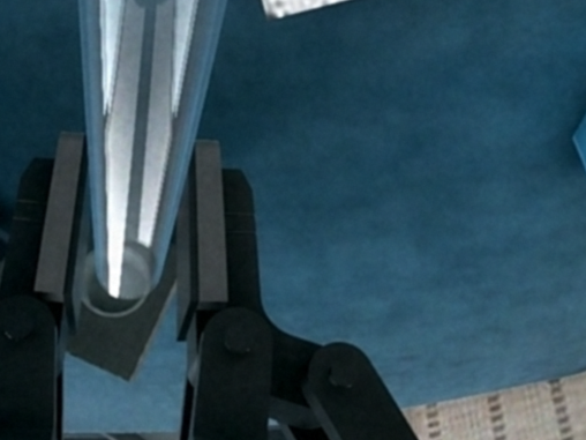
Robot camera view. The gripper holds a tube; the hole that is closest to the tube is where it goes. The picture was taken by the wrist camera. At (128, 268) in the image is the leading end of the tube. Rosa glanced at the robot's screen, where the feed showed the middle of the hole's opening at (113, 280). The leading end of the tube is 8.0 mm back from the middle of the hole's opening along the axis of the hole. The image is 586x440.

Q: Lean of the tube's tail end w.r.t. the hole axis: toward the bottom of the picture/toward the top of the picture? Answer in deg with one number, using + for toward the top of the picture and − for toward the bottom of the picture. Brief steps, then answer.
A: Leading end at (128, 268)
50 mm back along its center line: (134, 202)
If it were straight, that would be at (118, 227)
The difference has a component of 25.6 px toward the top of the picture
At about 4.26 px/mm, that's 25.6 / 4.26 = 6.0 mm
Its tail end leans asin(6.0 / 50) = 7° that way, so its leading end points toward the bottom of the picture
Final answer: 7
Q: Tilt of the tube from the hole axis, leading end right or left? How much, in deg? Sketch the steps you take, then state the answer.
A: Leading end at (128, 268)
50 mm back along its center line: (134, 202)
If it were straight, that would be at (118, 227)
The difference has a component of 16.0 px right
At about 4.43 px/mm, that's 16.0 / 4.43 = 3.6 mm
Its tail end leans asin(3.6 / 50) = 4° that way, so its leading end points left
Final answer: Left, 4 degrees
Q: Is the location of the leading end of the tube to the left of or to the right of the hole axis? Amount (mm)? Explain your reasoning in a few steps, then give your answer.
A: Leading end at (128, 268), hole at (113, 280)
Gap along the axis ≈ 8.0 mm
Pushed straight in, it lands at (129, 273)
Its miss has a component of 16.6 px right
Scale that way ≈ 3.17 px/mm
Offset = 16.6 / 3.17 = 5.2 mm
Final answer: Right, 5.2 mm
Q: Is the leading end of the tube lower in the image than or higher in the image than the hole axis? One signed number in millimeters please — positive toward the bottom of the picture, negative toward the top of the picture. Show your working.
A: Leading end at (128, 268), hole at (113, 280)
Gap along the axis ≈ 8.0 mm
Pushed straight in, it lands at (129, 273)
Its miss has a component of 6.7 px toward the top of the picture
Scale that way ≈ 3.11 px/mm
Offset = 6.7 / 3.11 = 2.2 mm
Final answer: -2.2
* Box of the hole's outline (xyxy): [80, 248, 146, 313]
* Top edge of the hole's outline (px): (113, 247)
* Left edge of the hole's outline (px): (80, 280)
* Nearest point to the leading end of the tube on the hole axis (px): (111, 275)
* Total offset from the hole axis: 5.7 mm
